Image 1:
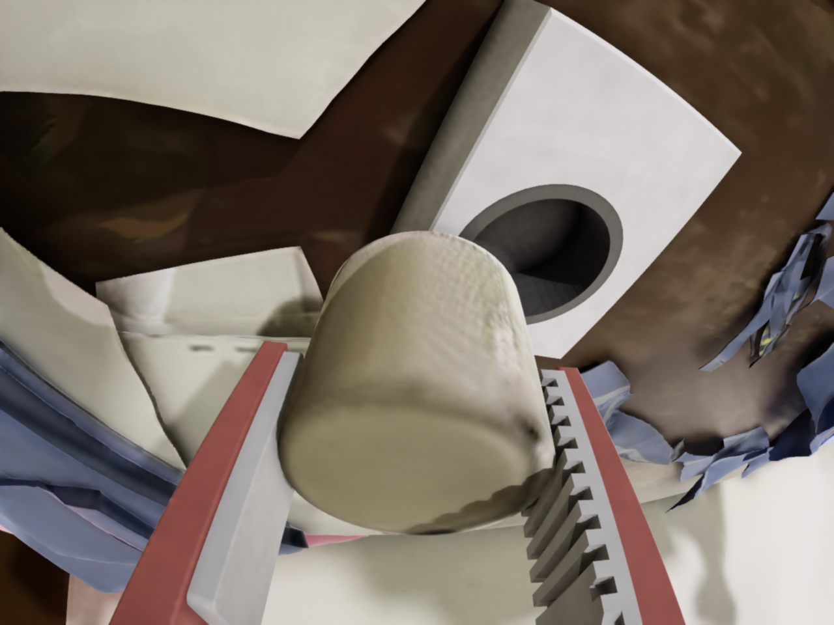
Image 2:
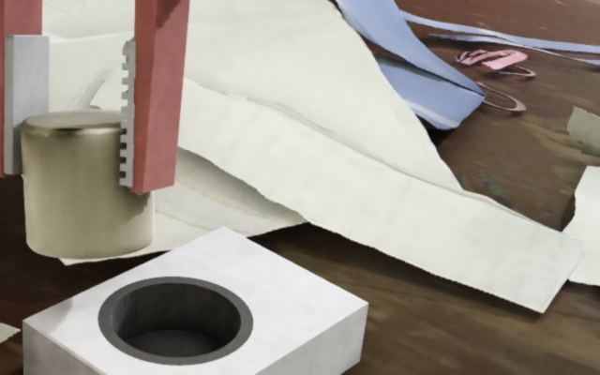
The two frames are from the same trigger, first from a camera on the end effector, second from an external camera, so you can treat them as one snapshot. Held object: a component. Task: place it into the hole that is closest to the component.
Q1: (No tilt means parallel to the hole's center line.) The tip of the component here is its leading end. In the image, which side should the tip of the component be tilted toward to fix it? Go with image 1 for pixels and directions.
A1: Left
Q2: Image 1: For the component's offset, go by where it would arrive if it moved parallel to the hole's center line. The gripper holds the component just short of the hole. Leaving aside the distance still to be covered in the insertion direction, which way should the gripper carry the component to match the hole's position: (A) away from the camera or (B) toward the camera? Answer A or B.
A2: A
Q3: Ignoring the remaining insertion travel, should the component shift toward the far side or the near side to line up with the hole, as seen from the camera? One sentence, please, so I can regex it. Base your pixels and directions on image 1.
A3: It should shift toward the far side.
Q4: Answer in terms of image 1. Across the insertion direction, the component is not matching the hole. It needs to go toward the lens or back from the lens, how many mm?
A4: Back from the lens, 13.8 mm.
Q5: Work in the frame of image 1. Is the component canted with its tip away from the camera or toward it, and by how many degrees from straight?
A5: Tip away from the camera, 14°
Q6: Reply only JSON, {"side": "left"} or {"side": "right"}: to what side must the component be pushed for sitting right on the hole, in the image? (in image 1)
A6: {"side": "right"}
